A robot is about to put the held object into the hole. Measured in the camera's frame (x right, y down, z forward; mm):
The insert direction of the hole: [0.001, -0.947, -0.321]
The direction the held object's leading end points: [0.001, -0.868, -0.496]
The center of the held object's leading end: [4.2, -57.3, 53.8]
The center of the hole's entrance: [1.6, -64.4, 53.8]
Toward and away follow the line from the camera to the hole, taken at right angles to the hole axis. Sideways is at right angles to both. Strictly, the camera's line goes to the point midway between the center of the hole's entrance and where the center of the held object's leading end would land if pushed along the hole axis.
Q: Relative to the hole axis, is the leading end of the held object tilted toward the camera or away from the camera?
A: Toward
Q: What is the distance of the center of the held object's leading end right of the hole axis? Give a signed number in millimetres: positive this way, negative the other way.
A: 2.8
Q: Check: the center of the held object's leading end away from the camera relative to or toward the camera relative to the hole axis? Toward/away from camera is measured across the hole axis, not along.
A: Toward
